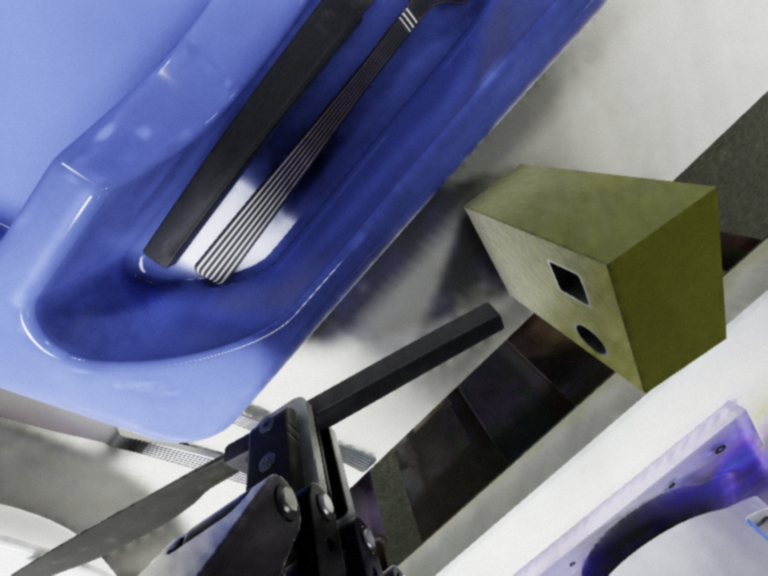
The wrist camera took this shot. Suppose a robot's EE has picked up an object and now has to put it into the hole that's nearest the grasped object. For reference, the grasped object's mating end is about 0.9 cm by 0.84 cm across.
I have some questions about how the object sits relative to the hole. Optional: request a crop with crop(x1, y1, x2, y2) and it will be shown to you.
crop(420, 200, 630, 410)
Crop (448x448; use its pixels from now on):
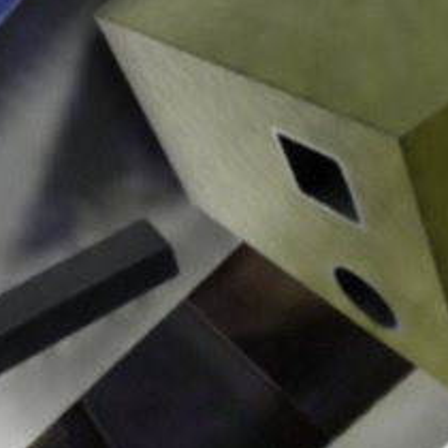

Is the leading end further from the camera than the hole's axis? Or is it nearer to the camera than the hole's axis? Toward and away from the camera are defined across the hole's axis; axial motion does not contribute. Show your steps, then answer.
Leading end at x=163, y=245, hole at x=318, y=177
Gap along the axis ≈ 24.3 mm
Pushed straight in, it lands at x=281, y=160
Its miss has a component of 15.2 px further from the camera
Scale that way ≈ 2.37 px/mm
Offset = 15.2 / 2.37 = 6.4 mm
Answer: further

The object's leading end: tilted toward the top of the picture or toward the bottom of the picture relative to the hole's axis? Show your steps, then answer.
Leading end at x=163, y=245
20 mm back along its center line: x=60, y=302
If it were straight, that would be at x=67, y=313
The difference has a component of 12.9 px toward the top of the picture
At about 6.0 px/mm, that's 12.9 / 6.0 = 2.2 mm
Its tail end leans asin(2.2 / 20) = 6° that way, so its leading end points toward the bottom of the picture
Answer: down

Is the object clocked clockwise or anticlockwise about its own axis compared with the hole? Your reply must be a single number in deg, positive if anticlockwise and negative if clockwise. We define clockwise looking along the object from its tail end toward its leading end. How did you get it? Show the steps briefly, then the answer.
Across its leading end, its midline runs from x=150, y=230 to x=176, y=259
Matched to the hole, that would run from x=151, y=232 to x=176, y=257
So it's rolled about 7° clockwise
Answer: -7

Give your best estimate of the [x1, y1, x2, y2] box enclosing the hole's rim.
[275, 131, 362, 226]

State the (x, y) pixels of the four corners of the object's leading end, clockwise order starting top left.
x=144, y=214, x=171, y=243, x=182, y=275, x=155, y=246

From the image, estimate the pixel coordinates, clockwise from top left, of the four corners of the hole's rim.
x=275, y=131, x=339, y=162, x=362, y=226, x=299, y=190

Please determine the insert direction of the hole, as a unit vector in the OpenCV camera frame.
[0.80, -0.59, -0.05]

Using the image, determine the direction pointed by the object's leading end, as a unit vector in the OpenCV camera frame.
[0.87, -0.50, -0.04]

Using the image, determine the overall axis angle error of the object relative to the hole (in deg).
7°
